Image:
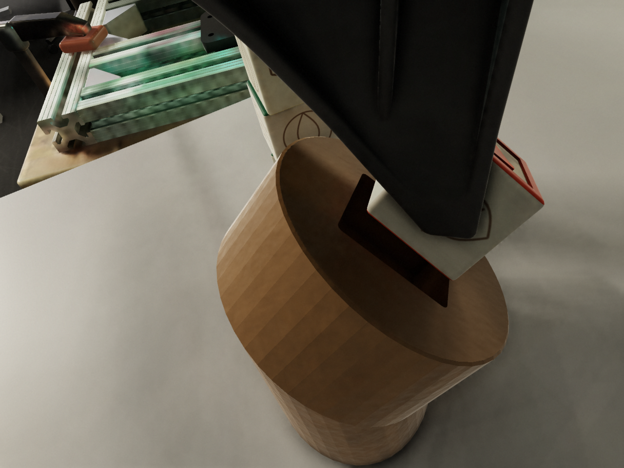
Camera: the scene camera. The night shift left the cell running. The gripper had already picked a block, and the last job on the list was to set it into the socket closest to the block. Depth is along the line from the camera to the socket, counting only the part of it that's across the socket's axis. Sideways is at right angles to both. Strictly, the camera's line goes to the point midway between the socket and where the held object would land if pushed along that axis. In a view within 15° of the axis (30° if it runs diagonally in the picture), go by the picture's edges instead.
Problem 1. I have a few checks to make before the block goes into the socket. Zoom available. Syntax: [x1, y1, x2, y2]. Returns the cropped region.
[250, 150, 480, 380]
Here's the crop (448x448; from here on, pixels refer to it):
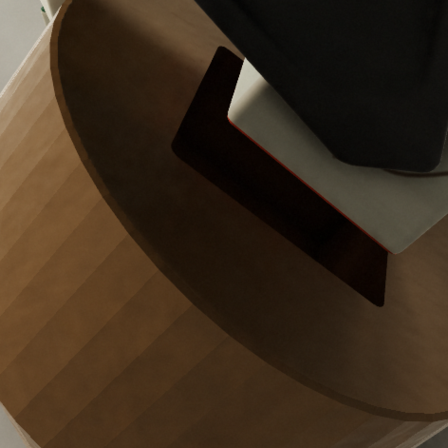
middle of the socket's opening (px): [294, 164]
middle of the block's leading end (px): [315, 142]
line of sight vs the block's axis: 70 degrees
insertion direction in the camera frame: [-0.54, 0.64, 0.55]
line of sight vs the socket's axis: 63 degrees
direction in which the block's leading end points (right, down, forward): [-0.59, 0.64, 0.49]
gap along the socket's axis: 0.48 cm
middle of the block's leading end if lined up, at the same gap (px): [315, 143]
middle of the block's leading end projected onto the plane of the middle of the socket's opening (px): [294, 163]

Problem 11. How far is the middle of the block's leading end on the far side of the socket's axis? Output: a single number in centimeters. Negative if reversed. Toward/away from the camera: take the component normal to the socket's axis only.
0.02

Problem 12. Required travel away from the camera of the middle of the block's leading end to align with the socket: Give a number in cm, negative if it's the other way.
-0.02

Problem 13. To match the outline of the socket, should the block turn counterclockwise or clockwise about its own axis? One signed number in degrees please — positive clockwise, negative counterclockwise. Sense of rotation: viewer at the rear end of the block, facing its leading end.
1

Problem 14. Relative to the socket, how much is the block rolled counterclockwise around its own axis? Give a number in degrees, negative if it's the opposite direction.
1

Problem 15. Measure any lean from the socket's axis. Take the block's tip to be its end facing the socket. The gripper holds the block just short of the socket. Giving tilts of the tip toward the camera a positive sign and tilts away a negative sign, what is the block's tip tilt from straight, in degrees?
+5°

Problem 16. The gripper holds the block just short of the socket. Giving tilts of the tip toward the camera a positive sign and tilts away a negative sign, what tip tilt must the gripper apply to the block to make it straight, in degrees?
-5°

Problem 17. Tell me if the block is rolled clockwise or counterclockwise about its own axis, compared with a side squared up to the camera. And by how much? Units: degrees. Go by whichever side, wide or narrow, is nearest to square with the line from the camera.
16 degrees counterclockwise
